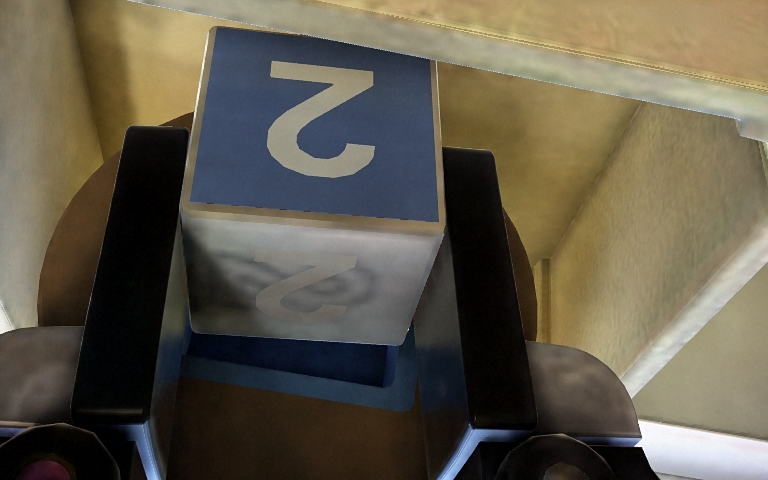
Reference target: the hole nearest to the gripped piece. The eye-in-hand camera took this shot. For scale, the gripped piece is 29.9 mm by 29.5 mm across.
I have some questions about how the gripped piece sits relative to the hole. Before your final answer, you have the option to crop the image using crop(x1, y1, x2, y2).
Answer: crop(90, 20, 550, 480)
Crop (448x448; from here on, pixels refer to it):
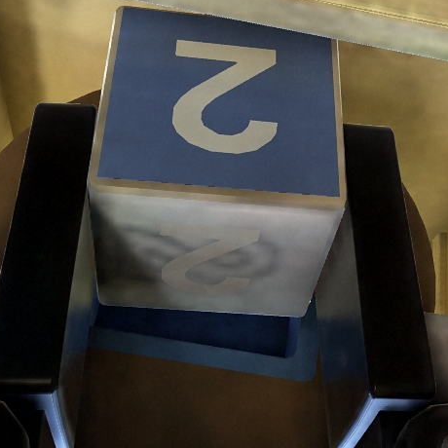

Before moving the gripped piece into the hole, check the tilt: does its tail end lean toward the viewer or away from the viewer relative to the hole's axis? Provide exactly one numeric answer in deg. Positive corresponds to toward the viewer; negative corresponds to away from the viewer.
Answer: 1

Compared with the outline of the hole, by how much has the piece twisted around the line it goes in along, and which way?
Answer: Anticlockwise, 7°.

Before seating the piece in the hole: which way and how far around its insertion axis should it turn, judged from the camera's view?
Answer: clockwise 7°

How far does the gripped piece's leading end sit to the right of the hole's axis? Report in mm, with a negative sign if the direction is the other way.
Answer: 0.3

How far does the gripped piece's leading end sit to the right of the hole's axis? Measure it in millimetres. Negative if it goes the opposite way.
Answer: 0.3

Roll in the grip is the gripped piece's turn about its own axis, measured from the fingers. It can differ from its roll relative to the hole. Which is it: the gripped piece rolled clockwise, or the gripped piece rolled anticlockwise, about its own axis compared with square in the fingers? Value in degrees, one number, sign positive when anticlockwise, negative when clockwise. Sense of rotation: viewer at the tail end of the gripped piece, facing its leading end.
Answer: -2

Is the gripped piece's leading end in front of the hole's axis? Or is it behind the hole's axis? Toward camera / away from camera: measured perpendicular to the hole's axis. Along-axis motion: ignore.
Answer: behind

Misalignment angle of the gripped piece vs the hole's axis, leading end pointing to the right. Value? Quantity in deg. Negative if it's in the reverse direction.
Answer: -1
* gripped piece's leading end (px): [207, 228]
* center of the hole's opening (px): [203, 248]
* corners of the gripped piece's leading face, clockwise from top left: [119, 143], [301, 159], [305, 321], [96, 308]
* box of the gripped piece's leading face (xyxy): [96, 143, 305, 321]
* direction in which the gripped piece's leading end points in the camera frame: [-0.15, 0.55, 0.82]
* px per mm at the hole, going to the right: 6.6
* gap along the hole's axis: 2.1 mm
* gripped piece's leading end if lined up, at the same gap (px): [204, 240]
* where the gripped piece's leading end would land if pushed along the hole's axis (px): [207, 235]
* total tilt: 1°
